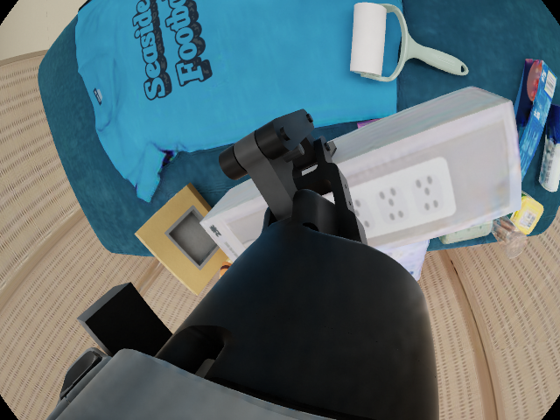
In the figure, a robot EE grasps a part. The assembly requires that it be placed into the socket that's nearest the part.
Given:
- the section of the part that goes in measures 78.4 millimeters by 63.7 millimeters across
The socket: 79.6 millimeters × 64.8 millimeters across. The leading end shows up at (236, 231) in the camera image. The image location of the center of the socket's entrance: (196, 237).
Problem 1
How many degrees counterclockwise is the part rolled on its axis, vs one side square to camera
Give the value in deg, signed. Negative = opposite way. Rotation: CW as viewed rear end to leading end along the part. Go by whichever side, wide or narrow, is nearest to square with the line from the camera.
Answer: 28
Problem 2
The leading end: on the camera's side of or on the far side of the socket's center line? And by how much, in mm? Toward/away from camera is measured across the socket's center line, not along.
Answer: 14 mm to the camera's side
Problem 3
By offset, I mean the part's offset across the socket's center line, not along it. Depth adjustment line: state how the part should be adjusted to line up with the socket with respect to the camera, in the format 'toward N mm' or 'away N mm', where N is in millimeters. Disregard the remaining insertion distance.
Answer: away 14 mm
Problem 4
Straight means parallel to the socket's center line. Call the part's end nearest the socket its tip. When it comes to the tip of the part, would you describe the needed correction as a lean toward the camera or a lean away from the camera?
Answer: Away
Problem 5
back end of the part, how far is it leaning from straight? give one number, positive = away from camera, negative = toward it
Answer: +14°
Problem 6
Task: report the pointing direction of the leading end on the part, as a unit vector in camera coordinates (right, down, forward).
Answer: [-0.78, 0.27, 0.56]
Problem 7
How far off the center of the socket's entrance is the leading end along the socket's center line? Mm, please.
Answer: Unclear at this size: probably 136 to 179 mm. A closer look would help.
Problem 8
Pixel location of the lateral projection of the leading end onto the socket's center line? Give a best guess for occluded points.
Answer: (246, 229)
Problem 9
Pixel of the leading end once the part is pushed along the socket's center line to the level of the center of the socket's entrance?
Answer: (188, 239)
